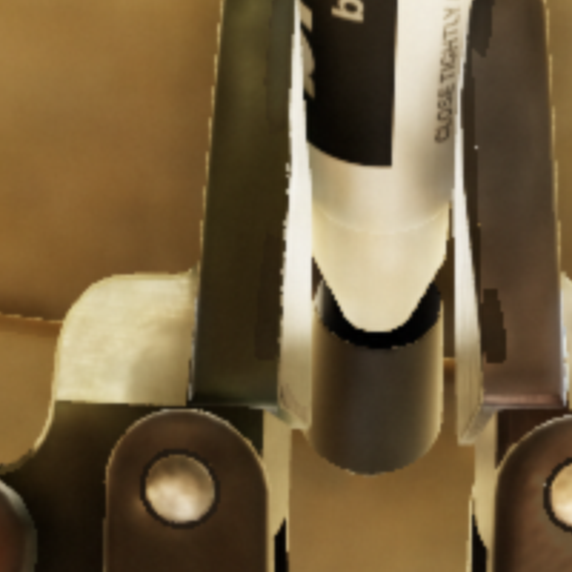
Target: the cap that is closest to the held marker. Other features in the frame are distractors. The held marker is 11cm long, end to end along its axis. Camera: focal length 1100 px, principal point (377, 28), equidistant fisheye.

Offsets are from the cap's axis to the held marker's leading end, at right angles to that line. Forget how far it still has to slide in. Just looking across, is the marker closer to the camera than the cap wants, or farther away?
closer
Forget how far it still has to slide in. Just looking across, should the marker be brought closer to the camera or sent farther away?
farther away
